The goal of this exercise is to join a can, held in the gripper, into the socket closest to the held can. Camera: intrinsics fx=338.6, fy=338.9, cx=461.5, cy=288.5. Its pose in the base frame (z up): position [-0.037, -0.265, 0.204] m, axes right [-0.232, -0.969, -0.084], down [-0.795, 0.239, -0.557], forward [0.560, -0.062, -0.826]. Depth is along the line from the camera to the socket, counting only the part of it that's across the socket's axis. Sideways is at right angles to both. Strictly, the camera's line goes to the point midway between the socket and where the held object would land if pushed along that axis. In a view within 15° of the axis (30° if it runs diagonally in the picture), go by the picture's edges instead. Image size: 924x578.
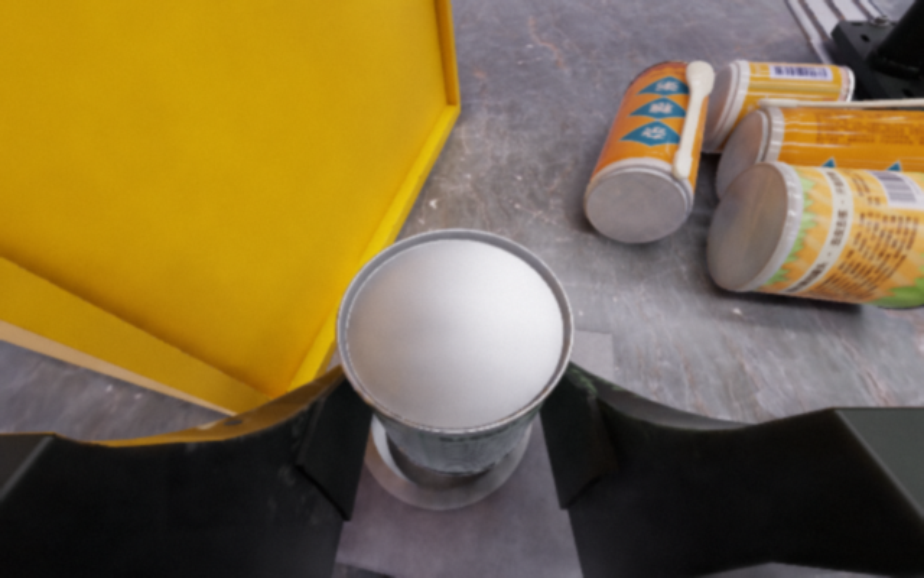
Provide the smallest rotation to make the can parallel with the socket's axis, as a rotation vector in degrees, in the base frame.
[-6, -1, 0]

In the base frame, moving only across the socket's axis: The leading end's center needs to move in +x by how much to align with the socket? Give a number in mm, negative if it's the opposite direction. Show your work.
Move right ≈ -8.1 mm, along [0.16, -0.99, 0.00]
Move away from the camera ≈ 2.4 mm, along [0.99, 0.16, 0.00]
x: -8.1 × 0.16 + 2.4 × 0.99 = 1.1 mm
Answer: 1.1

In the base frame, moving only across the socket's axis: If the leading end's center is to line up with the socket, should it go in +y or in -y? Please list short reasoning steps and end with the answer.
Move right ≈ -8.1 mm, along [0.16, -0.99, 0.00]
Move away from the camera ≈ 2.4 mm, along [0.99, 0.16, 0.00]
y: -8.1 × -0.99 + 2.4 × 0.16 = 8.4 mm
Answer: +y

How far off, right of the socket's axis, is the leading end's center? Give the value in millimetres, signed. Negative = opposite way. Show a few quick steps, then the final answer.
Leading end at (456, 390), socket at (443, 404)
Gap along the axis ≈ 18.4 mm
Pushed straight in, it lands at (460, 402)
Its miss has a component of 17.0 px right
Scale that way ≈ 2.09 px/mm
Offset = 17.0 / 2.09 = 8.1 mm
Answer: 8.1

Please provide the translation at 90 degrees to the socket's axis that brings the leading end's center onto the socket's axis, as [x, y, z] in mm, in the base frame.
[1.1, 8.4, 0.0]

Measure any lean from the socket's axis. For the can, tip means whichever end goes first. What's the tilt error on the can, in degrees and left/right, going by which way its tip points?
6° left

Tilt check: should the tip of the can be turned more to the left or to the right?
right

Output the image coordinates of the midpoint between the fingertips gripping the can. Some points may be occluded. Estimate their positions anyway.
(456, 343)

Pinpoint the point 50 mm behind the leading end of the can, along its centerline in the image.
(455, 335)

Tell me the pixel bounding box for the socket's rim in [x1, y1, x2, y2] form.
[370, 338, 516, 489]

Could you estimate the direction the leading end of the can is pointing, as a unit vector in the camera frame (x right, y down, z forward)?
[-0.01, 0.60, 0.80]

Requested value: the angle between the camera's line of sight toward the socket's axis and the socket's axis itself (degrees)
17°

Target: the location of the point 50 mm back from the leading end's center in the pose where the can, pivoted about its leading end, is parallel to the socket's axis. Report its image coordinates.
(441, 342)

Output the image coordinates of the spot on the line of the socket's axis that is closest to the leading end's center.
(437, 393)
